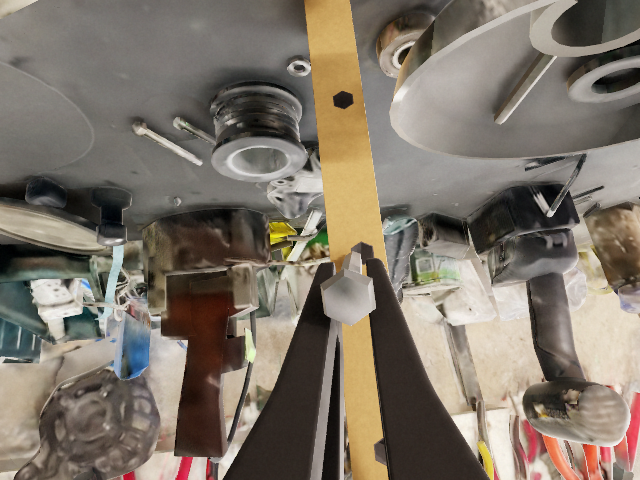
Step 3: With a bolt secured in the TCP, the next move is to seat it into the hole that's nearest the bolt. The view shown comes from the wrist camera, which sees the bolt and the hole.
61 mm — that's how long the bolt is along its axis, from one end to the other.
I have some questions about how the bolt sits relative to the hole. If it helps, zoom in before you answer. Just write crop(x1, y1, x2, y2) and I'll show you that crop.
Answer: crop(310, 190, 410, 290)
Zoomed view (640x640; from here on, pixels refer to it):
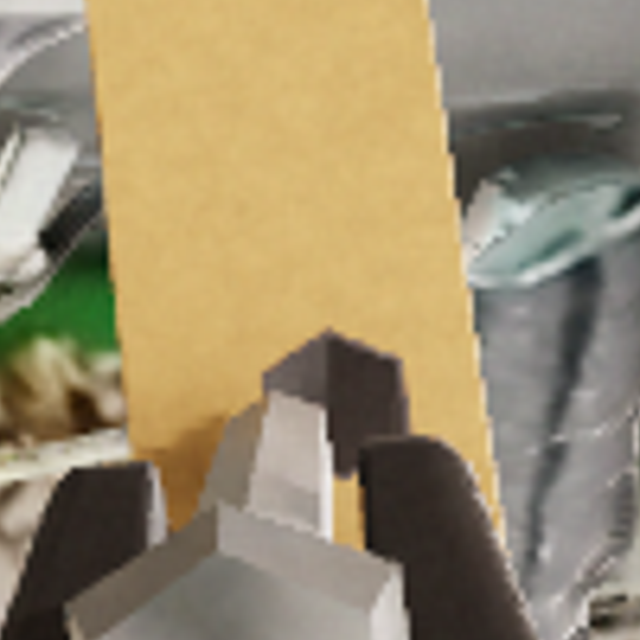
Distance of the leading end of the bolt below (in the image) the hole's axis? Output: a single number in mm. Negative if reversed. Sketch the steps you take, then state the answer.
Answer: Leading end at (278, 441), hole at (336, 404)
Gap along the axis ≈ 1.7 mm
Pushed straight in, it lands at (279, 450)
Its miss has a component of 44.0 px down in the image
Scale that way ≈ 19.71 px/mm
Offset = 44.0 / 19.71 = 2.2 mm
Answer: 2.2
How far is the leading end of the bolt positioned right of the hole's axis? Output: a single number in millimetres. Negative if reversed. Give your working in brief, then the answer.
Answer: Leading end at (278, 441), hole at (336, 404)
Gap along the axis ≈ 1.7 mm
Pushed straight in, it lands at (279, 450)
Its miss has a component of 57.9 px left
Scale that way ≈ 20.38 px/mm
Offset = 57.9 / 20.38 = 2.8 mm
Answer: -2.8
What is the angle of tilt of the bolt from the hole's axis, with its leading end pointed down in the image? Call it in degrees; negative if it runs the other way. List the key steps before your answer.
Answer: Leading end at (278, 441)
50 mm back along its center line: (251, 631)
If it were straight, that would be at (247, 50)
The difference has a component of 552.6 px down in the image
At about 32.12 px/mm, that's 552.6 / 32.12 = 17.2 mm
Its tail end leans asin(17.2 / 50) = 20° that way, so its leading end points up in the image
Answer: -20
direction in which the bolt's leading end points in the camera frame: [0.10, -0.07, 0.99]
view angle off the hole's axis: 15°
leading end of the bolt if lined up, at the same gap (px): (336, 396)
